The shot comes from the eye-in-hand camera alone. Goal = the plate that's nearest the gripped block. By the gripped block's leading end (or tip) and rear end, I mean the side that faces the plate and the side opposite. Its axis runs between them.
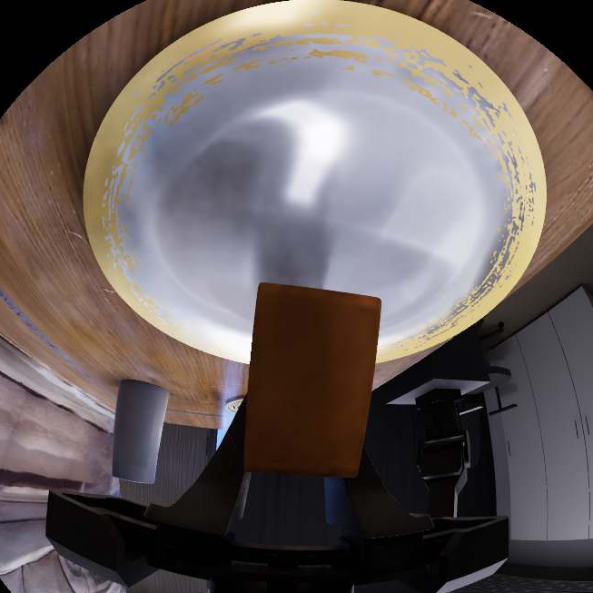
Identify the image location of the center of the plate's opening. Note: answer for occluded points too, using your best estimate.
(319, 280)
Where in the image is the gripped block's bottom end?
(305, 307)
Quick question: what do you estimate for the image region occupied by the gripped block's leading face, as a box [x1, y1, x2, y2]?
[258, 280, 383, 318]
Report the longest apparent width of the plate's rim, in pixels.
452 px
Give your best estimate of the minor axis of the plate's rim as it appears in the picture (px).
360 px
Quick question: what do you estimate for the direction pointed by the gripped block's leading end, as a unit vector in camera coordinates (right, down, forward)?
[0.11, -0.99, -0.04]
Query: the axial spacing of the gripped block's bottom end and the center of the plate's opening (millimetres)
26.0 mm
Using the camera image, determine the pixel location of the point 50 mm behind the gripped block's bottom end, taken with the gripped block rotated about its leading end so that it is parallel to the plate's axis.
(306, 420)
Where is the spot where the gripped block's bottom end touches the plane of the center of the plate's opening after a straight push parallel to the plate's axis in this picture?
(305, 265)
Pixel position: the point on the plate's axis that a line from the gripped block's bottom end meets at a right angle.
(321, 321)
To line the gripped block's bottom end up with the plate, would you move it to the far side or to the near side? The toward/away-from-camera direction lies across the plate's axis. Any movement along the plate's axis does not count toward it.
far side
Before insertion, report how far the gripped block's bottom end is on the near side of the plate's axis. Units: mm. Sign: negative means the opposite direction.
+12.4
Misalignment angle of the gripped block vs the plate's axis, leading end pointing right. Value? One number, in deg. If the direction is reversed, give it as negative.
+7
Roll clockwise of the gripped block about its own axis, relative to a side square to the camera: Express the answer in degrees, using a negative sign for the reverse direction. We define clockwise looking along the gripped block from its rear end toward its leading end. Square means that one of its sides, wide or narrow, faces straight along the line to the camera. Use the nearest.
+5
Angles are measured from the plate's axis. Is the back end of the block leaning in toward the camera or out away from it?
away
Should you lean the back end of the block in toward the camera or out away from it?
toward
